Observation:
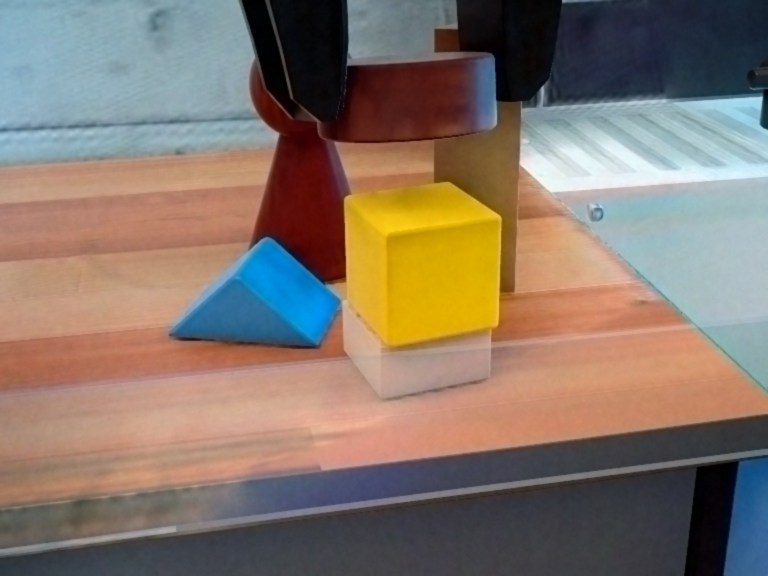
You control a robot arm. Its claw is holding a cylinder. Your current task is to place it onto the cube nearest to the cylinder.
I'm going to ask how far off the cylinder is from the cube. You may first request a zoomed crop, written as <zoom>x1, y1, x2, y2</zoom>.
<zoom>270, 0, 600, 330</zoom>
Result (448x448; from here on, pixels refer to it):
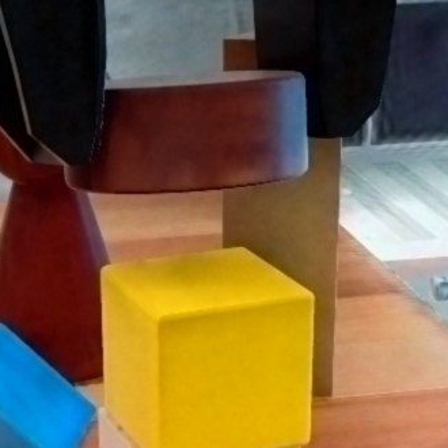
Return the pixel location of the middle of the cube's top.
(204, 277)
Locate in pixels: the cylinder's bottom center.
(186, 179)
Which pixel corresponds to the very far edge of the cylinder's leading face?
(188, 166)
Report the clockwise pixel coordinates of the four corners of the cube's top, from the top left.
(97, 264), (245, 244), (317, 292), (157, 316)
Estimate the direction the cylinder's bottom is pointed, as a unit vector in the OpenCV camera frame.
[0.06, 0.97, 0.25]
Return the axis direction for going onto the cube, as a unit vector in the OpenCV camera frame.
[0.01, 0.92, 0.40]
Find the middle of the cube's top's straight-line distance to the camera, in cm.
24.9 cm
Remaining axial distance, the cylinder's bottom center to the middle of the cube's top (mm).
16 mm
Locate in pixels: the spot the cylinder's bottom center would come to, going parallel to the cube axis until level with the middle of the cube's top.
(187, 270)
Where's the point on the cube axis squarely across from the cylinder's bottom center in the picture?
(204, 184)
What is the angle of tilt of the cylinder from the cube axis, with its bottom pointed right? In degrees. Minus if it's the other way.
3
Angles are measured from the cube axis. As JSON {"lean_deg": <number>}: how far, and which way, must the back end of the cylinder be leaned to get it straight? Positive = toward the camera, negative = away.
{"lean_deg": 9}
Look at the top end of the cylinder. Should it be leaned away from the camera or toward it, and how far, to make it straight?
Toward the camera, 9 degrees
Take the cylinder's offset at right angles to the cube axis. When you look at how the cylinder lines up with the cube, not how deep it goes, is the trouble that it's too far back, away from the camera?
Yes
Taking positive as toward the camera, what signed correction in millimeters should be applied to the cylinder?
+4 mm
